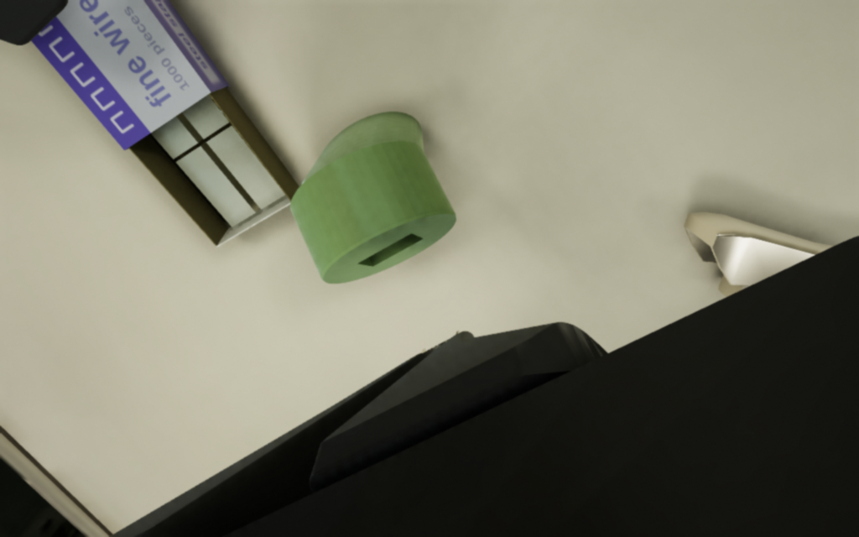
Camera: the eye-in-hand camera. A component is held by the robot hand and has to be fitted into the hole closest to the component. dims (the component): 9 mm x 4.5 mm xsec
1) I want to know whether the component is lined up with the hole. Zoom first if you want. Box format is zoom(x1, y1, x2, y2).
zoom(280, 180, 500, 400)
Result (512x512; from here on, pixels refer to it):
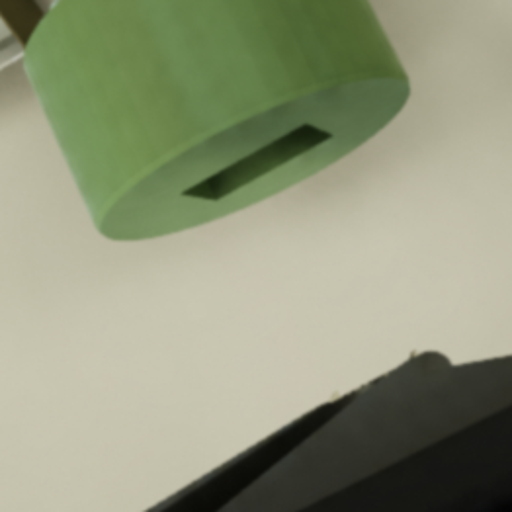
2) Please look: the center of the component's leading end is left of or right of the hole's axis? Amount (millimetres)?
0.9 mm right
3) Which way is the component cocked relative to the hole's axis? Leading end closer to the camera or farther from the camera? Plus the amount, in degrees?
11 degrees closer
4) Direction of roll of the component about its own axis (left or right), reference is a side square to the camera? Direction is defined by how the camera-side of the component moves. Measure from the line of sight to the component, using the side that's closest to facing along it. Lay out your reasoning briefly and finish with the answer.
Across its leading end, its midline runs from [329, 398] to [414, 355]
Square to the camera, that would run from [328, 401] to [413, 353]
So it's rolled about 13° left
=> left
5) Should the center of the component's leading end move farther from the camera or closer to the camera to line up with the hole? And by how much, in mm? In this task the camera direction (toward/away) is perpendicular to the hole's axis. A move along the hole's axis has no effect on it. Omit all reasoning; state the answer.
4.2 mm farther
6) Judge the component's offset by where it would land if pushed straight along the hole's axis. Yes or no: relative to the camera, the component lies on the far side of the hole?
No
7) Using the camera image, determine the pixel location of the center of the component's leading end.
[371, 377]
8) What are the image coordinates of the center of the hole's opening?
[258, 164]
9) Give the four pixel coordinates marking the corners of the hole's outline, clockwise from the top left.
[179, 194], [306, 123], [334, 135], [216, 200]
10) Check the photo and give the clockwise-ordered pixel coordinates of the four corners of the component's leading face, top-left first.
[332, 392], [415, 349], [412, 360], [325, 405]
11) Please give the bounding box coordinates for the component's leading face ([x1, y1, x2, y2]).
[325, 349, 415, 405]
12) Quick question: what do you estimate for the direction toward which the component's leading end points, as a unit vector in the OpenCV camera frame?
[-0.48, -0.87, -0.02]
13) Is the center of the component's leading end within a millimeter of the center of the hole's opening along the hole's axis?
no
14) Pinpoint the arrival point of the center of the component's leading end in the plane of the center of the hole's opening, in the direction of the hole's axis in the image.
[262, 150]
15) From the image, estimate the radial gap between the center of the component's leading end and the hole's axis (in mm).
4.3
